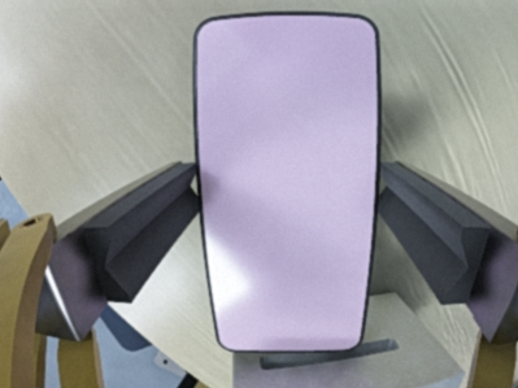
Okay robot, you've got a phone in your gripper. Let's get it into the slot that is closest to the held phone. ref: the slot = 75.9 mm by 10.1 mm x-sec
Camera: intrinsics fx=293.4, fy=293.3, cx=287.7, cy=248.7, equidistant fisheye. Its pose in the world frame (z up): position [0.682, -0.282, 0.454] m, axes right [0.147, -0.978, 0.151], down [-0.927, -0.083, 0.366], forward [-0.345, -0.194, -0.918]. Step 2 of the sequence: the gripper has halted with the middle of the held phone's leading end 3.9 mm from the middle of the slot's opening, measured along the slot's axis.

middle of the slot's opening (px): (332, 354)
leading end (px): (289, 349)
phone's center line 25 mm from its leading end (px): (289, 309)
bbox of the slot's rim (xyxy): [260, 339, 398, 369]
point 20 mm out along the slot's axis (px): (335, 324)
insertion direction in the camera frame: [0.01, 0.93, 0.37]
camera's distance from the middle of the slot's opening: 15.7 cm
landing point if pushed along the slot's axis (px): (289, 355)
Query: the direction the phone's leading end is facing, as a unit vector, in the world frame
[-0.99, -0.16, 0.02]
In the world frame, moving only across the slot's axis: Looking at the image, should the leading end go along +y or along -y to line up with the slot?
-y
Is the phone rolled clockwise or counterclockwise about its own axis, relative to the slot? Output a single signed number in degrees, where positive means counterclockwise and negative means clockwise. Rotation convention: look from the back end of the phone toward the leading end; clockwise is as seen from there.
-9
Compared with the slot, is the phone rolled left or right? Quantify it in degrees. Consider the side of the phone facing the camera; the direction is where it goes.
9° left
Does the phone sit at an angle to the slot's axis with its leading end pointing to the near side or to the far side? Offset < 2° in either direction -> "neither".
neither
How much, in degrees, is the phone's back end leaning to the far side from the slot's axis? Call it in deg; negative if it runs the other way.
1
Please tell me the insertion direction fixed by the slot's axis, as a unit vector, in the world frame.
[-0.99, -0.16, 0.00]
